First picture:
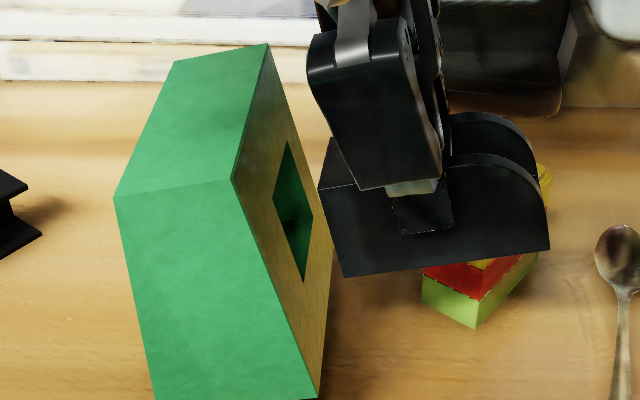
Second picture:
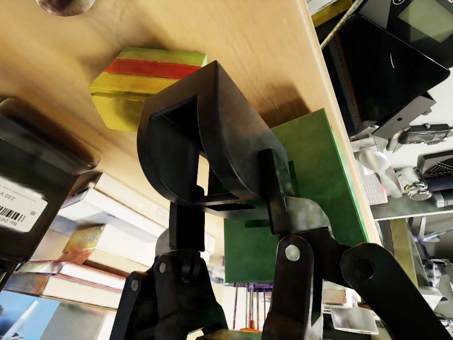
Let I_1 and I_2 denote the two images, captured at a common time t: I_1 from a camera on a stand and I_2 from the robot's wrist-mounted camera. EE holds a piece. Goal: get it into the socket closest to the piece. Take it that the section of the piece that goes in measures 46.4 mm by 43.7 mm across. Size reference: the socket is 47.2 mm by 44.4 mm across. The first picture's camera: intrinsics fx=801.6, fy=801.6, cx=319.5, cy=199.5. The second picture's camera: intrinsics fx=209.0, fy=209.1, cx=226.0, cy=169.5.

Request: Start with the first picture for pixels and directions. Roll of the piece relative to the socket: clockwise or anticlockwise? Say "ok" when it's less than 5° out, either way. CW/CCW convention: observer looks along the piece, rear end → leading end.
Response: ok
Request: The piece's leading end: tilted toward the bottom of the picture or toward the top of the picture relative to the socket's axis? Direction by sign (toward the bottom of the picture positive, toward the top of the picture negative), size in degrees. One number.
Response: -1
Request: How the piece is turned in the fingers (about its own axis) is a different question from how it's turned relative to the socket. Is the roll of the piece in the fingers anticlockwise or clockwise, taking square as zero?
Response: Clockwise
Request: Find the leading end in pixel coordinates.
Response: x=335, y=204
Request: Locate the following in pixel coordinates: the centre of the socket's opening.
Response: x=294, y=208
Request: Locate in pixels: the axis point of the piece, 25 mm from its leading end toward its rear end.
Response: x=395, y=196
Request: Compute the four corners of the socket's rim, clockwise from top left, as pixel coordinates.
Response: x=285, y=133, x=313, y=217, x=304, y=285, x=272, y=199
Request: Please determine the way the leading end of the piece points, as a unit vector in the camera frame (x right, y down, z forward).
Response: [-0.96, 0.13, 0.23]
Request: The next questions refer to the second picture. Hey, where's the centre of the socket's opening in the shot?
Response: x=268, y=195
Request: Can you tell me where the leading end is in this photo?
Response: x=259, y=188
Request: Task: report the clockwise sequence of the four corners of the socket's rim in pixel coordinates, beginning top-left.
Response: x=241, y=175, x=292, y=159, x=305, y=222, x=244, y=231
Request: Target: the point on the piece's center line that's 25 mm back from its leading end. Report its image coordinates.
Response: x=241, y=174
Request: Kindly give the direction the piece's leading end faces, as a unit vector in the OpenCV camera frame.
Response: [0.54, 0.38, 0.75]
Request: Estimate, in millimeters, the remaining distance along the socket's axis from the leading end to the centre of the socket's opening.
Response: 18 mm
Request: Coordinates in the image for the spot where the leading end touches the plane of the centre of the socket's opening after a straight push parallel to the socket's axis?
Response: x=269, y=195
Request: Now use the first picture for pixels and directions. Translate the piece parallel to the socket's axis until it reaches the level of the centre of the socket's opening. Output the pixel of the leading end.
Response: x=294, y=210
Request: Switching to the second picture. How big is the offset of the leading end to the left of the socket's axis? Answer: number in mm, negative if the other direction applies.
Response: -1
